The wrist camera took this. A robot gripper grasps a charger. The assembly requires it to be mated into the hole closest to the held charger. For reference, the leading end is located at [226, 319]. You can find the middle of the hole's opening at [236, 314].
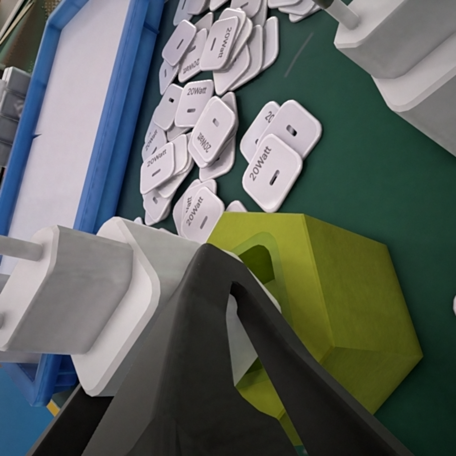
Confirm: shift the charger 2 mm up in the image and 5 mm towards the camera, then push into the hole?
Not yet. That move goes the wrong way. Tilt the charger's rear end 7.8 degrees away from the camera, pivoting on its leading end. Twist it 30.9 degrees clockwise, as seen from its rear end. Move the charger 2 mm up in the image and 5 mm away from the camera. Then guide it straight in.
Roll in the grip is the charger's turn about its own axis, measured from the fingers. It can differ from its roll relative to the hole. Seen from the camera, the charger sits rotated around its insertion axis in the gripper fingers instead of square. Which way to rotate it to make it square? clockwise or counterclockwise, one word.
clockwise
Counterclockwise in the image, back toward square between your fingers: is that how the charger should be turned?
No
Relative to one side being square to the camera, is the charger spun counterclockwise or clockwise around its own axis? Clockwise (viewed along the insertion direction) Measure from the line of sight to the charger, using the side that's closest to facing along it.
Clockwise
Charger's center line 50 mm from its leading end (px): [75, 296]
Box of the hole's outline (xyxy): [196, 237, 290, 388]
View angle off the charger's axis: 43.0 degrees
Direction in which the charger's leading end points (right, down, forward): [0.67, 0.25, 0.70]
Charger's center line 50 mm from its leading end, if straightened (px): [62, 297]
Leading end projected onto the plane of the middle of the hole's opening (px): [246, 322]
